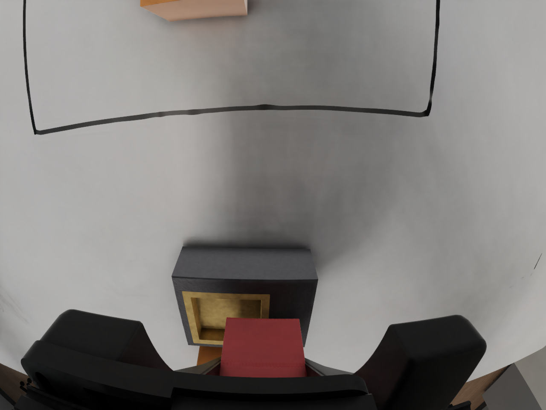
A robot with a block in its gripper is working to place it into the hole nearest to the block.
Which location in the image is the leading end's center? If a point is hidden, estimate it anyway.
x=262, y=340
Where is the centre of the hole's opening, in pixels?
x=227, y=322
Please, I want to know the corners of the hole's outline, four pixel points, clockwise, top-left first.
x=190, y=297, x=261, y=299, x=260, y=341, x=199, y=339
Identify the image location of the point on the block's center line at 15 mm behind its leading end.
x=262, y=360
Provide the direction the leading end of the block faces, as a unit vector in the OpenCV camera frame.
[-0.03, -0.40, 0.92]
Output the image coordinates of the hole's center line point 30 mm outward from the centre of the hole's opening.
x=224, y=361
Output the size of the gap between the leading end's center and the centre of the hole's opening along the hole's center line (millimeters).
15 mm
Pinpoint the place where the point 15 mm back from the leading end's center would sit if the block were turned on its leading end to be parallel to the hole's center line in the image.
x=262, y=361
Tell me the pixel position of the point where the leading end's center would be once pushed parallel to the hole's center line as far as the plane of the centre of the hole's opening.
x=261, y=321
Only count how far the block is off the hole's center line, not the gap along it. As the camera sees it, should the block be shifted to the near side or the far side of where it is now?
the far side
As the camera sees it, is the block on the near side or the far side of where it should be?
the near side
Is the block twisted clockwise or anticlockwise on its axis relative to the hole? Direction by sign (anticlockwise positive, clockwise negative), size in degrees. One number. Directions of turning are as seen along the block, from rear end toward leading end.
0
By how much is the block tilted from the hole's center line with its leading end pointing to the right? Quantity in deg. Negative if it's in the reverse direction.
1
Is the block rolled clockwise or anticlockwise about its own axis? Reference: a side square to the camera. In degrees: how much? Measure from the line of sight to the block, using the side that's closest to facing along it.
clockwise, 1°
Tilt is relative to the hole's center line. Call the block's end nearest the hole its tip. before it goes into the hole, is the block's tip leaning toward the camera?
no
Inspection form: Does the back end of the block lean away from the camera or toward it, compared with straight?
The back end leans 3° toward the camera.
